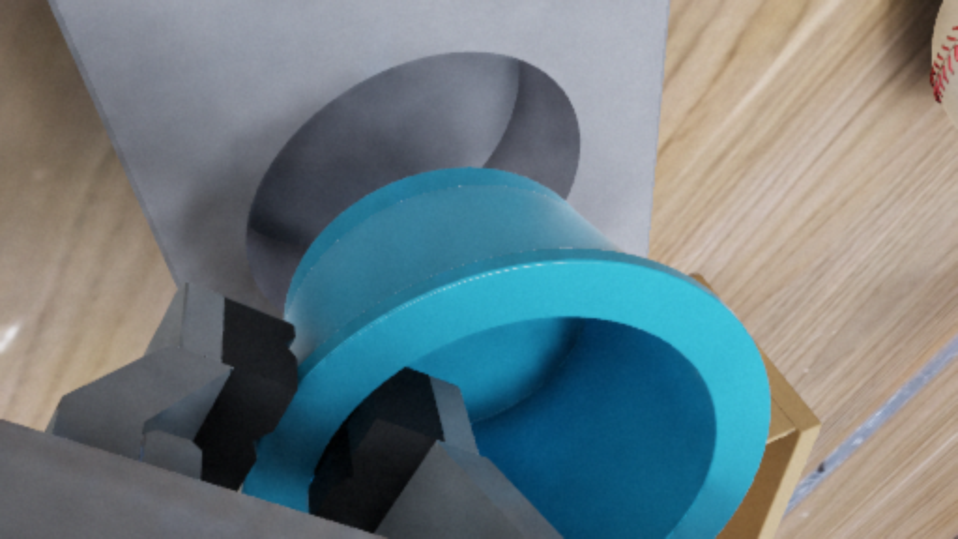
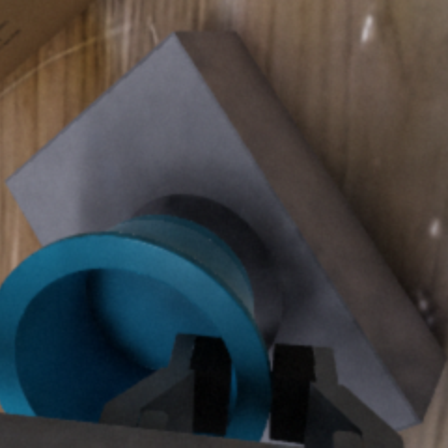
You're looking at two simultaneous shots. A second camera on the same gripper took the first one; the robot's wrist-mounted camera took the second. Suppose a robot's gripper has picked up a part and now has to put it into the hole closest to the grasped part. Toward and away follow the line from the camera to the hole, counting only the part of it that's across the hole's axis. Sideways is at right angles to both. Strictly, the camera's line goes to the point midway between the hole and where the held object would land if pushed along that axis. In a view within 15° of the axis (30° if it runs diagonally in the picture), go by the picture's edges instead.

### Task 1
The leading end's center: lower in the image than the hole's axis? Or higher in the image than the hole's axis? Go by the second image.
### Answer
Higher
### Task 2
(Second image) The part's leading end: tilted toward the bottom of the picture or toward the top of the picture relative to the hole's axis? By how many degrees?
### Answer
Up, 14°
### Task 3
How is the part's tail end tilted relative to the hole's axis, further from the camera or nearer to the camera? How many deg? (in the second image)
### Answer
Nearer, 8°
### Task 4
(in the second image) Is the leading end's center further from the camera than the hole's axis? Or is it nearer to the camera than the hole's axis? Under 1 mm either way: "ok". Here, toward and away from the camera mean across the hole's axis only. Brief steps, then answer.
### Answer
The second image: leading end at (165, 297), hole at (191, 288)
The first image: leading end at (446, 308), hole at (422, 205)
Let g be the gap along the axis, d the offset away from the second image's camera, and s the offset downward in the second image
s ≈ -2.1 mm
In the second image it looks 8.2 mm out along the axis: 0.58 g + 0.82 d + 0.01 s = 8.2
In the first image it looks -5.7 mm across the axis (right is positive): 0.97 d + 0.23 s = -5.7
Solving: g = 21.8 mm, d = -5.4 mm
So: Nearer
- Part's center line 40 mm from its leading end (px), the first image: (513, 476)
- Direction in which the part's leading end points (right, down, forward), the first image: [-0.26, -0.55, 0.79]
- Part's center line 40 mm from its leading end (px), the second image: (123, 370)
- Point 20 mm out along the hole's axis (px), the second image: (161, 308)
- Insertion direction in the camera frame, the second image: [0.50, -0.19, 0.85]
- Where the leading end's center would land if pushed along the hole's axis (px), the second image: (199, 275)
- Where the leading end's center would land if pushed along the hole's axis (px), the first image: (396, 224)
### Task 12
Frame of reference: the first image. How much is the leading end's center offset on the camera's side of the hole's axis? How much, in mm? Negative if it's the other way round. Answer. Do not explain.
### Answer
-0.9
